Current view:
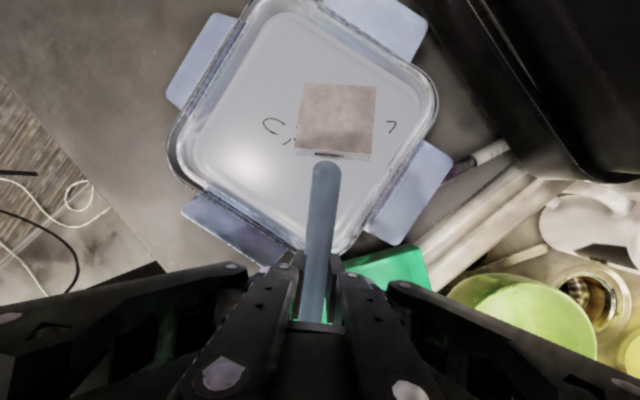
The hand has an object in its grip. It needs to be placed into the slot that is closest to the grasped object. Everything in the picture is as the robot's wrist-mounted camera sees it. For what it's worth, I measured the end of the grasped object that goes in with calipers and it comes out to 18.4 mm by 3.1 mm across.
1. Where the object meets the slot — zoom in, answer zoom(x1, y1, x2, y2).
zoom(250, 100, 400, 250)
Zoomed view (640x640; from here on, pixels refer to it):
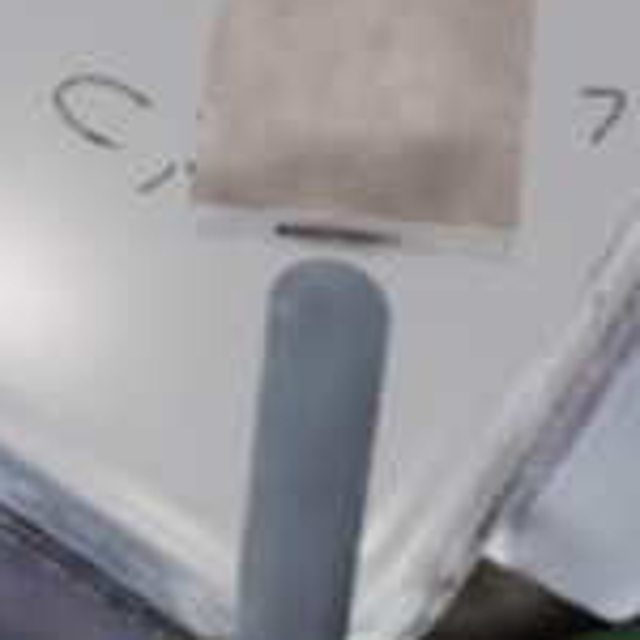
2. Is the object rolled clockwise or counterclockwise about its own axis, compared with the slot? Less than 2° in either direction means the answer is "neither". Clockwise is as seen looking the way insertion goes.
clockwise
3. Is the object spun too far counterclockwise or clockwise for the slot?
Clockwise
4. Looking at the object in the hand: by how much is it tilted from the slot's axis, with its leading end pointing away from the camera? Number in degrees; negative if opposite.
5
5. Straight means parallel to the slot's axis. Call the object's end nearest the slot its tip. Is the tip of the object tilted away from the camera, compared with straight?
Yes
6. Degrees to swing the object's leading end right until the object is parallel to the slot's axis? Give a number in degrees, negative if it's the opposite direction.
0
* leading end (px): x=335, y=262
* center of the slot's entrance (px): x=338, y=235
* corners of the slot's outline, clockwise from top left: x=273, y=223, x=403, y=235, x=401, y=246, x=275, y=234
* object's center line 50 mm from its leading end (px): x=297, y=598
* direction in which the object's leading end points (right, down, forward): [0.11, -0.95, 0.29]
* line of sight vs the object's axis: 63°
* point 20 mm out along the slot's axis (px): x=323, y=363
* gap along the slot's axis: 4.2 mm
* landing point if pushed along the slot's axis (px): x=338, y=236
